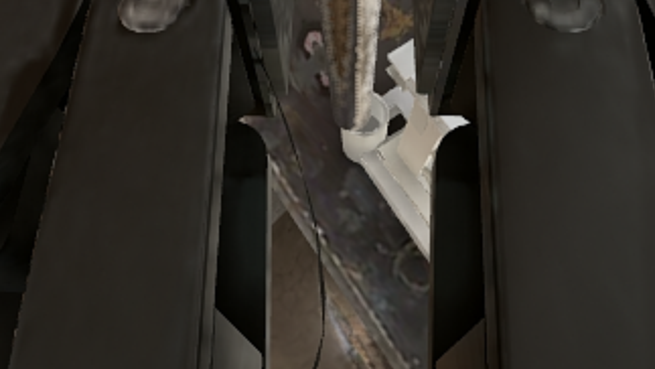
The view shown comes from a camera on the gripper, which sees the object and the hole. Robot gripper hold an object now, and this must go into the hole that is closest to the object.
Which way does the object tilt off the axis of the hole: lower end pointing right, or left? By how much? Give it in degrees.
Left, 0.4°
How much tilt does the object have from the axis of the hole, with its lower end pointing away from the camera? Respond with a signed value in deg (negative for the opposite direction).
+1.4
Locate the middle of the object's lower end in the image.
[351, 112]
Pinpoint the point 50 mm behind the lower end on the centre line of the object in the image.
[351, 75]
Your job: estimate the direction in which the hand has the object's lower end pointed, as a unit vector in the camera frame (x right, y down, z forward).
[0.11, 0.32, 0.94]
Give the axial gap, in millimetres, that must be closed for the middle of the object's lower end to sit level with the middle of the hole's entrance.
Unclear from this far: roughly 0 to 25 mm. A closer look would help.
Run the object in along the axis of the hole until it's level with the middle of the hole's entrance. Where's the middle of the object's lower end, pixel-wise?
[351, 113]
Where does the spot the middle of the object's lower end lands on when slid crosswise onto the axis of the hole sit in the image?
[364, 112]
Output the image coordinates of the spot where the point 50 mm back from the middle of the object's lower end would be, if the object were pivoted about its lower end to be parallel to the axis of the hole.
[350, 72]
